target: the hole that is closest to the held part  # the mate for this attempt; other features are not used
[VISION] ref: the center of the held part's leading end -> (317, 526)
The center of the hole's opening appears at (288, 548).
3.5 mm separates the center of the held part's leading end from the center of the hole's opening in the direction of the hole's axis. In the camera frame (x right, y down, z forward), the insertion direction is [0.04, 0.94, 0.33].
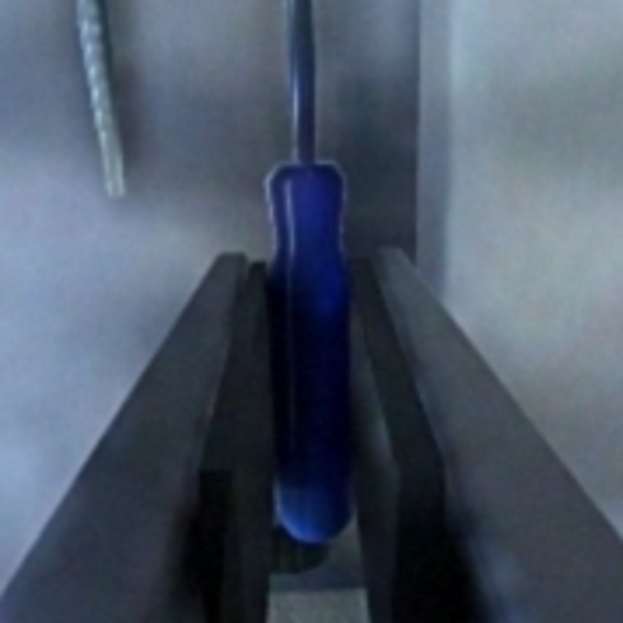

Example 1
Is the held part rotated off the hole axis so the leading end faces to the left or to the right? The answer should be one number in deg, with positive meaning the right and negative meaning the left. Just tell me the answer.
0

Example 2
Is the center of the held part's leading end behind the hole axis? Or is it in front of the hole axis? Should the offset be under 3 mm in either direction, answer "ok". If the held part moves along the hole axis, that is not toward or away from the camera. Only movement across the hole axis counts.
ok

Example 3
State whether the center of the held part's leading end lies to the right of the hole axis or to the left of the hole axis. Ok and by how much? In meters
0.0044 m right

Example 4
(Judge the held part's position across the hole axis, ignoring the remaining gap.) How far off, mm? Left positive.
-4.4 mm

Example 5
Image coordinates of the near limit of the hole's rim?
(288, 574)

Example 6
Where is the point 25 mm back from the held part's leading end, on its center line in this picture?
(312, 363)

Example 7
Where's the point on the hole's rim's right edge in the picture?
(331, 546)

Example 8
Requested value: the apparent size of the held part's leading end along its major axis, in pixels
67

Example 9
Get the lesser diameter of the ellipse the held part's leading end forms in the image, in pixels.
37

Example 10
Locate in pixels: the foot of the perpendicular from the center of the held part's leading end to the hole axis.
(287, 527)

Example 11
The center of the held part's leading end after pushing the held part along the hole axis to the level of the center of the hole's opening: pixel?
(318, 547)
